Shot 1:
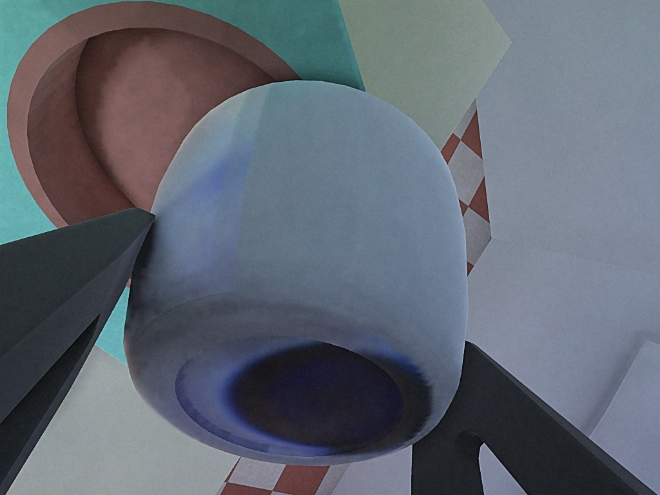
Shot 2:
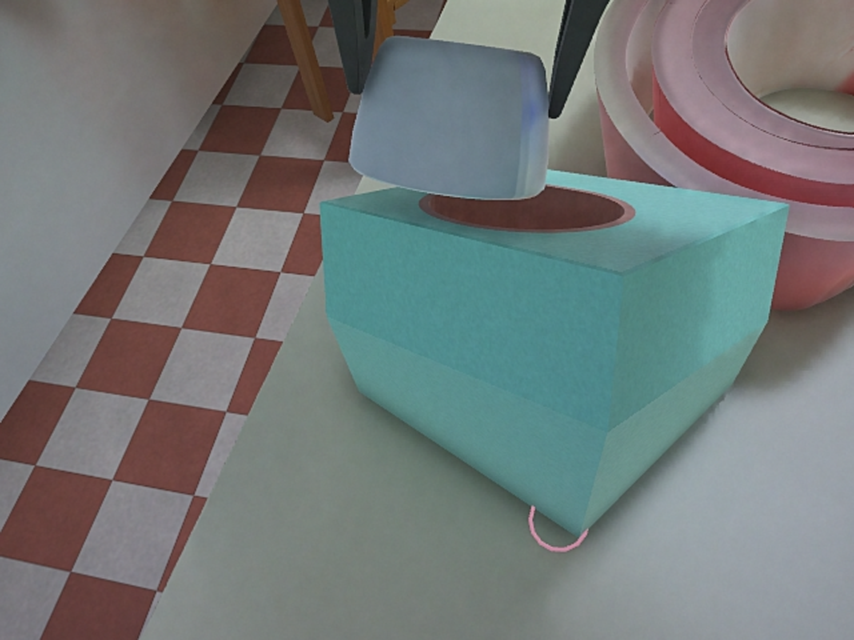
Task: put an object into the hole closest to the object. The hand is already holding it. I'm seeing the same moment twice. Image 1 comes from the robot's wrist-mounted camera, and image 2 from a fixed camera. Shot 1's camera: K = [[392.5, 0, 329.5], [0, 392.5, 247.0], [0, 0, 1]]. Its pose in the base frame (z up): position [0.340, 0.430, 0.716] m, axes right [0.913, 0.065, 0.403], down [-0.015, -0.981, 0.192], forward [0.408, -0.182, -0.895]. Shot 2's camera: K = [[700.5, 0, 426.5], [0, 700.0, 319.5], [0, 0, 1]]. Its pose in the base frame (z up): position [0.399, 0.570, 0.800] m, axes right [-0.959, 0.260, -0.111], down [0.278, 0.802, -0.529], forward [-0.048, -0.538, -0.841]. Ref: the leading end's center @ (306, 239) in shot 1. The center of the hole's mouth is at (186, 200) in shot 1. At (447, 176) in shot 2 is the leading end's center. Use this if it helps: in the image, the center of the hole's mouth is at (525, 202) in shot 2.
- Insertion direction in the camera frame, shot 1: [-0.07, -0.69, 0.72]

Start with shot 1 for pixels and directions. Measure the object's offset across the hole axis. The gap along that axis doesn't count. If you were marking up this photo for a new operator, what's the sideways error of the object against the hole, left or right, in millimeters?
Right, 27 mm
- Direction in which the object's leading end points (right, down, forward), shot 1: [0.05, -0.67, 0.75]

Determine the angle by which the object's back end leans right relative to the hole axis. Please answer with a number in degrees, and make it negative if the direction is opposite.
-7.1

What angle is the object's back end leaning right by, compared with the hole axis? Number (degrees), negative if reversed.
-7.1
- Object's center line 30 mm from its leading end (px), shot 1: (289, 359)
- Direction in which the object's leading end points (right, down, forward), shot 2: [-0.12, 0.93, 0.36]
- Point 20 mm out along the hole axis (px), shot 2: (528, 141)
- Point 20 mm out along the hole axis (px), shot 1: (166, 264)
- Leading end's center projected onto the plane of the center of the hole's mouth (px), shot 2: (446, 208)
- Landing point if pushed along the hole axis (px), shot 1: (305, 210)
